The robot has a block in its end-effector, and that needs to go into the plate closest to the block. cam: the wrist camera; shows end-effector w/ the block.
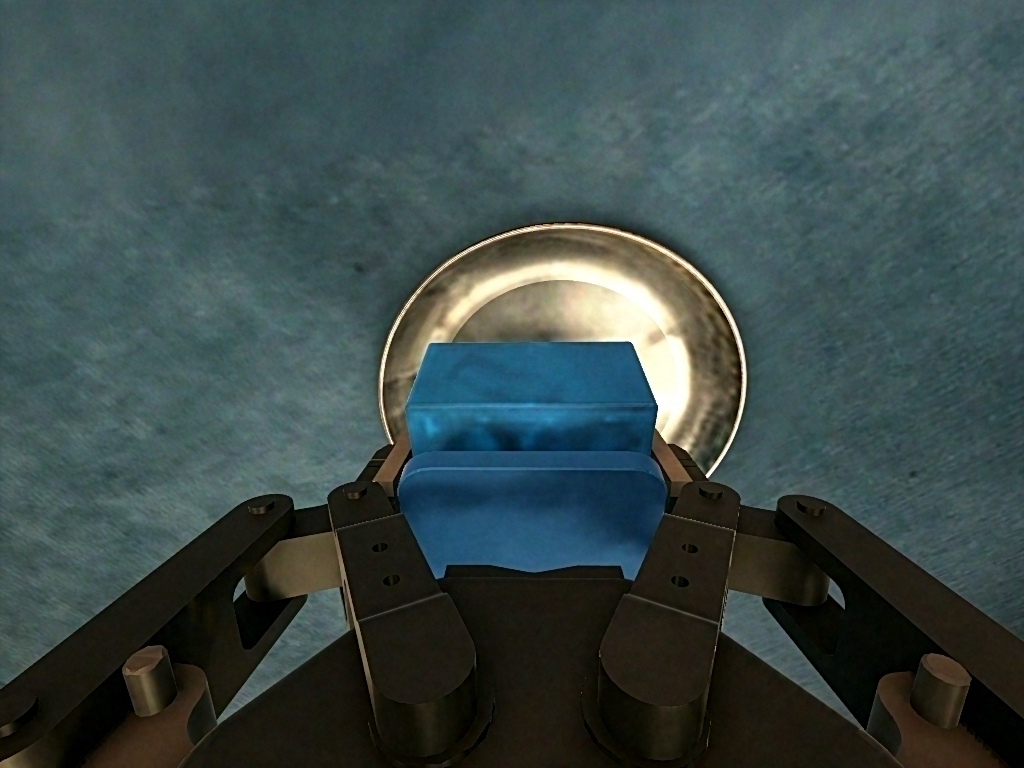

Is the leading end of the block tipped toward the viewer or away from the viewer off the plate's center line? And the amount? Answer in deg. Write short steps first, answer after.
If it were straight, the block would be seen about 32° from end-on
It's seen about 37° from end-on
Its rear end leans 37 - 32 = 5° away from the viewer, so its leading end points toward the viewer
So: Toward, 5 deg

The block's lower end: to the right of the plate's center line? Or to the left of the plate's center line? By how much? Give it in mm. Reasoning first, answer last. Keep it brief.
Leading end at [529, 423], plate at [559, 411]
Gap along the axis ≈ 18.8 mm
Pushed straight in, it lands at [529, 396]
Its miss has a component of 28.4 px to the left
Scale that way ≈ 2.66 px/mm
Offset = 28.4 / 2.66 = 10.7 mm
So: Left, 10.7 mm

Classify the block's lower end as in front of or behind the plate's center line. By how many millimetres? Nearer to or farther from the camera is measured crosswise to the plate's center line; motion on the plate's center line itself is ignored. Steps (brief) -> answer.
Leading end at [529, 423], plate at [559, 411]
Gap along the axis ≈ 18.8 mm
Pushed straight in, it lands at [529, 396]
Its miss has a component of 16.3 px toward the viewer
Scale that way ≈ 2.31 px/mm
Offset = 16.3 / 2.31 = 7.1 mm
So: In front, 7.1 mm
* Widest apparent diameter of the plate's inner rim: 359 px
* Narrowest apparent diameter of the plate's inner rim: 310 px
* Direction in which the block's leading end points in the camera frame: [0.03, -0.53, 0.85]
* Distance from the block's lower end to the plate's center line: 12.8 mm
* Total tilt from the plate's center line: 4 deg
